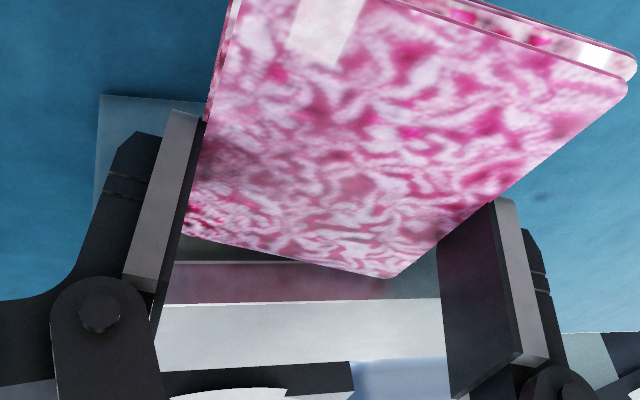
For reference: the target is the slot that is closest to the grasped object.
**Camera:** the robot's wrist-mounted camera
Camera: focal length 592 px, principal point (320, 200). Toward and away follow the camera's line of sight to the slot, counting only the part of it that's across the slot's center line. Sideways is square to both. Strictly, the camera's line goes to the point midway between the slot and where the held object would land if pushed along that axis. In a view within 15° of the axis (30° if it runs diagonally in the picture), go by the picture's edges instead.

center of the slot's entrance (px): (289, 245)
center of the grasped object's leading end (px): (289, 247)
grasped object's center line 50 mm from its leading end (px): (358, 149)
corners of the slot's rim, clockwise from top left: (168, 229), (392, 233), (399, 260), (168, 260)
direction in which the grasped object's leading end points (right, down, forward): [-0.30, 0.44, 0.85]
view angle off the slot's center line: 33°
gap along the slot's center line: 2 mm
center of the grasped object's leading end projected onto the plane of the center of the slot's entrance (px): (288, 251)
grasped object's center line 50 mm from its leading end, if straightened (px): (352, 120)

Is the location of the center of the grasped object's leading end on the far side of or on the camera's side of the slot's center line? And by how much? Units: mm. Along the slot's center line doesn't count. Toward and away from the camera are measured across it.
camera's side, 2 mm

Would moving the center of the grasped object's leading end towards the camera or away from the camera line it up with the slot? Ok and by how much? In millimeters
away, 2 mm

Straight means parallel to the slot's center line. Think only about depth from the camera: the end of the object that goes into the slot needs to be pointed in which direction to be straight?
Toward the camera

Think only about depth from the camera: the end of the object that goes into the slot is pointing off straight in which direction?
Away from the camera

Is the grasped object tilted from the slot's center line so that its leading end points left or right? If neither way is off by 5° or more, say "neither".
neither

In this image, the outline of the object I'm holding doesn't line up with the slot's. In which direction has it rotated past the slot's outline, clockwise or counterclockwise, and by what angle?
Clockwise, 13°.
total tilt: 8°
